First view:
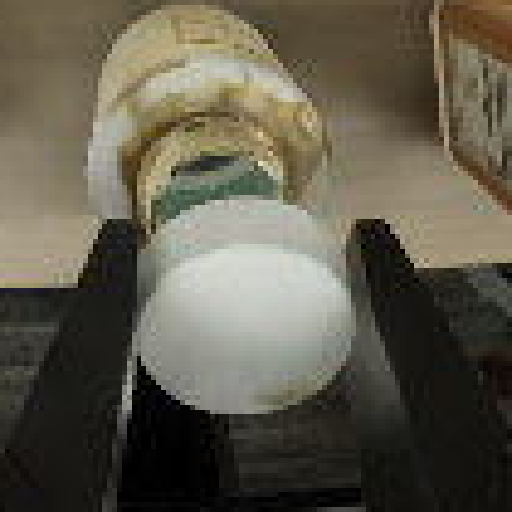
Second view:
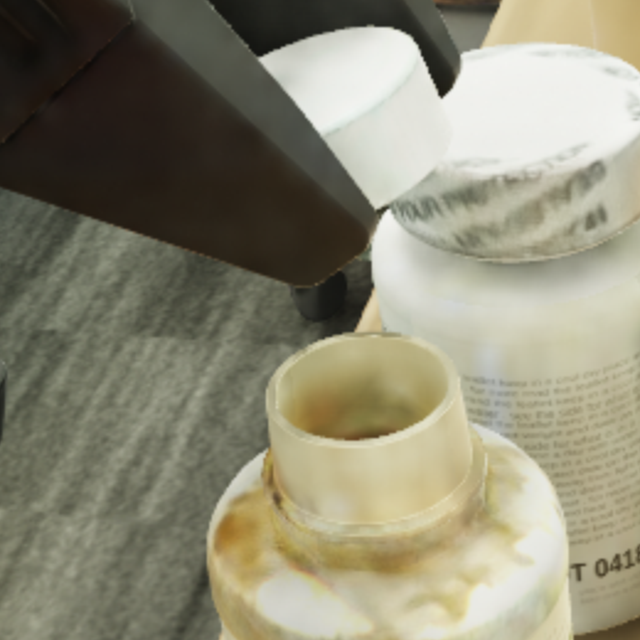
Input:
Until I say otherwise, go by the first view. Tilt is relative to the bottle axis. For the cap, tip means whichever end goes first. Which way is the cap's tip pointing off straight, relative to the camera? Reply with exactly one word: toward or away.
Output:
toward
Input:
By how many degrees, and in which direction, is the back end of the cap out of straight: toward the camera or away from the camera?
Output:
13°, away from the camera
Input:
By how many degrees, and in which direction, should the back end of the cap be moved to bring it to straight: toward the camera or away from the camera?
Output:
13°, toward the camera
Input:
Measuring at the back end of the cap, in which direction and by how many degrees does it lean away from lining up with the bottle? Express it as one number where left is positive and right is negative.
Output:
+4°
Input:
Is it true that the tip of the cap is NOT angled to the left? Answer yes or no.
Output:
yes
